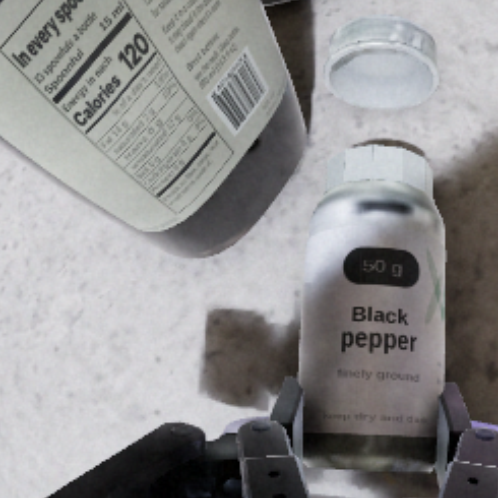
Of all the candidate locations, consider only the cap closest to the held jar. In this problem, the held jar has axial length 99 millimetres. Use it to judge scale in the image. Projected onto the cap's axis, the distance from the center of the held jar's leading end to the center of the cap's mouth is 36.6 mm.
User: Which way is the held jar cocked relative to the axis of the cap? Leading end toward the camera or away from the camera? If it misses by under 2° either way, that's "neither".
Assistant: neither
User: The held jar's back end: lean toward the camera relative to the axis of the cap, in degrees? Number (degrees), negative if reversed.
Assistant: +0.6
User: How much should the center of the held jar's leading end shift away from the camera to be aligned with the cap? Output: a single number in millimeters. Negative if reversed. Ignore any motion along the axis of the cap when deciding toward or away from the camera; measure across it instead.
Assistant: -4.5
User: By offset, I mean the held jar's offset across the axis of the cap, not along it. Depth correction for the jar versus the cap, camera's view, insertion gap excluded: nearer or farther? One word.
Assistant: nearer
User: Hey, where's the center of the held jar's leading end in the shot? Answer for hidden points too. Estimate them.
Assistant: (378, 172)
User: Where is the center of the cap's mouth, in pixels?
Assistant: (381, 79)
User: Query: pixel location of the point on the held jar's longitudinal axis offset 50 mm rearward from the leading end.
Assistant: (374, 313)
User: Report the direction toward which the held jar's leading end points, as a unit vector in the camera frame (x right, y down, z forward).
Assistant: [0.05, -0.96, 0.26]
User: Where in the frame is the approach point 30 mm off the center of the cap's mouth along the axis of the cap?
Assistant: (378, 149)
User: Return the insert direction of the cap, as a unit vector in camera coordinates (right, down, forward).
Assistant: [0.05, -0.97, 0.25]
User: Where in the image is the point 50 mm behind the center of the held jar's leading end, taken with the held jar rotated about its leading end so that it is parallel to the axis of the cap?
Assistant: (373, 313)
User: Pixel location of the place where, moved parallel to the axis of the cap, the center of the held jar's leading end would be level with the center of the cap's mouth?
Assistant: (381, 86)
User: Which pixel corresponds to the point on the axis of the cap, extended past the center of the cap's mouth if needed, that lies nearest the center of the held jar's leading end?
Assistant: (378, 166)
